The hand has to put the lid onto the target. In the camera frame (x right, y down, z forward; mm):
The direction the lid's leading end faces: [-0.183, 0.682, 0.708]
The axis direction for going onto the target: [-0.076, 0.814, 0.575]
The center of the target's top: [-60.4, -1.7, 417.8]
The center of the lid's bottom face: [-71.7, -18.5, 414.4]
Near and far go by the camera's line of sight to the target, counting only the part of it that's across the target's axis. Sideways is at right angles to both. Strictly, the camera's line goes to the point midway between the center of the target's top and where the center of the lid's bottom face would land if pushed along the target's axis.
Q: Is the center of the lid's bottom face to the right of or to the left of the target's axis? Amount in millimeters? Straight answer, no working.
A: 11.4 mm left

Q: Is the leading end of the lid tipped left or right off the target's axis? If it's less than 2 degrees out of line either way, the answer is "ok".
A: left

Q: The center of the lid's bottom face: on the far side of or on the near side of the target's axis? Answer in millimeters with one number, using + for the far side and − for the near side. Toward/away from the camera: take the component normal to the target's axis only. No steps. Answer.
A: +8.6

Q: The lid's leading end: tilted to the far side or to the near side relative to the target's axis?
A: far side
